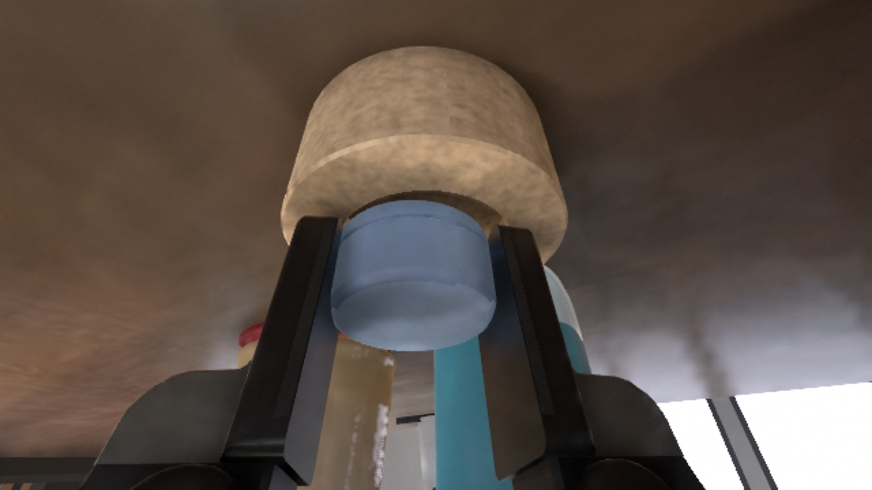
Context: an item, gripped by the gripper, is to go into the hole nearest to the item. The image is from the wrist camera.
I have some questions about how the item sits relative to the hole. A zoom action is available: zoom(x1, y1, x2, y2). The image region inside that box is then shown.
zoom(200, 90, 530, 420)
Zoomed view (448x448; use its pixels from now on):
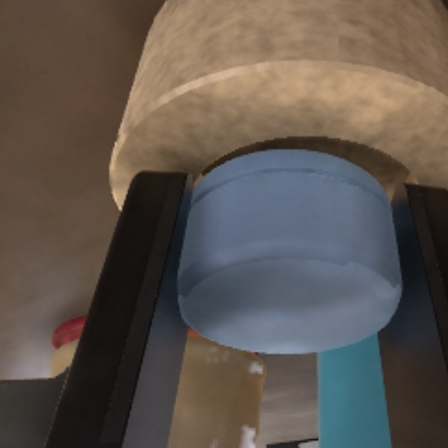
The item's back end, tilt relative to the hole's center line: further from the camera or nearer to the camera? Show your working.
Leading end at x=290, y=220
10 mm back along its center line: x=289, y=276
If it were straight, that would be at x=289, y=279
The difference has a component of 2.9 px nearer to the camera
At about 3.02 px/mm, that's 2.9 / 3.02 = 1.0 mm
Its back end leans asin(1.0 / 10) = 6° that way, so its leading end points further from the camera
So: Nearer
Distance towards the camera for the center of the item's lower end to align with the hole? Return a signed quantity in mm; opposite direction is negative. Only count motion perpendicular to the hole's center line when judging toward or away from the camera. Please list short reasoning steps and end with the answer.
Leading end at x=290, y=220, hole at x=307, y=214
Gap along the axis ≈ 2.2 mm
Pushed straight in, it lands at x=290, y=208
Its miss has a component of 5.8 px nearer to the camera
Scale that way ≈ 3.45 px/mm
Offset = 5.8 / 3.45 = 1.7 mm
So: -1.7
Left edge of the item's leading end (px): x=188, y=220
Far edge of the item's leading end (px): x=291, y=272
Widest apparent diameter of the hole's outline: 233 px
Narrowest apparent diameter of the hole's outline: 129 px
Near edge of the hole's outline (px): x=309, y=136
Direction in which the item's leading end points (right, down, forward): [-0.04, -0.78, 0.63]
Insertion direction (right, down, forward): [-0.02, -0.83, 0.55]
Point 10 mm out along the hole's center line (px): x=307, y=270
